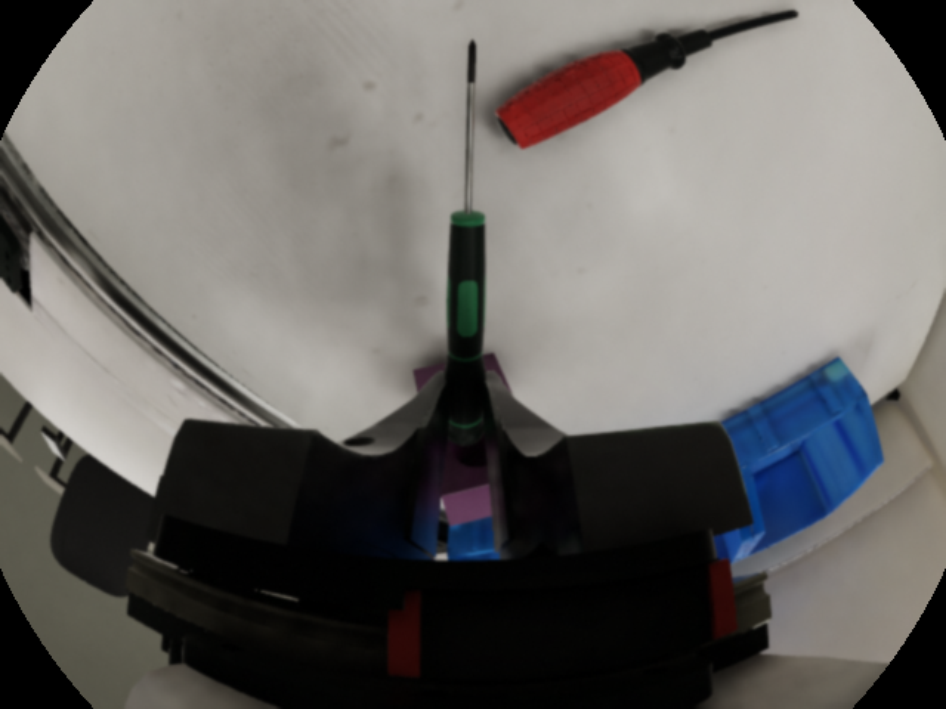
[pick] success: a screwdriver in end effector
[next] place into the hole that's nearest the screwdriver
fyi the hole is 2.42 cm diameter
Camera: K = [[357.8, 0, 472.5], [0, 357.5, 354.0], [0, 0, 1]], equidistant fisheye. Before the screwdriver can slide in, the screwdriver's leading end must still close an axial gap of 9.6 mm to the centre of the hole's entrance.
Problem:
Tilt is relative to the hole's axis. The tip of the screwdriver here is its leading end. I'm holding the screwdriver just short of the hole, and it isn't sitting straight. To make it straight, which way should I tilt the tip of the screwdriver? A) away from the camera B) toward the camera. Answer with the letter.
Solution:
A
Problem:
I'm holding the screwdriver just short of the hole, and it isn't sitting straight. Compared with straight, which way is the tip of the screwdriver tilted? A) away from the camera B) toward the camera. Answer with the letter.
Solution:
B
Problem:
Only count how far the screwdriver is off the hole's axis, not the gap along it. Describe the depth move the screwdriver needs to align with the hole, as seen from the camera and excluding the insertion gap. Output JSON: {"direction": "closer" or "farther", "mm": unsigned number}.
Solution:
{"direction": "closer", "mm": 2}
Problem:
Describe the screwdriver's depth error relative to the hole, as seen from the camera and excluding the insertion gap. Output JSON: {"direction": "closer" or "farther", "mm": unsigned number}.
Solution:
{"direction": "farther", "mm": 2}
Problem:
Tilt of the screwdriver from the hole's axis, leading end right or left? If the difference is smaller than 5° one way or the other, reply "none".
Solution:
none
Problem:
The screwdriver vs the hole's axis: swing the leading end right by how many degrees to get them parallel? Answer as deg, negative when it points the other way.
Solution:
+4
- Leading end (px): (464, 430)
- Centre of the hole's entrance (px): (476, 444)
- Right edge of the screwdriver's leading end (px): (484, 430)
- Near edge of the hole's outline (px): (478, 467)
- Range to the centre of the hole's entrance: 17.1 cm
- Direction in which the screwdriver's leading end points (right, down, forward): [-0.03, 0.76, 0.65]
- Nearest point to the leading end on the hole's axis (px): (475, 433)
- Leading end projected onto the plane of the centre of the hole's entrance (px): (465, 441)
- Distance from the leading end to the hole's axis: 6 mm
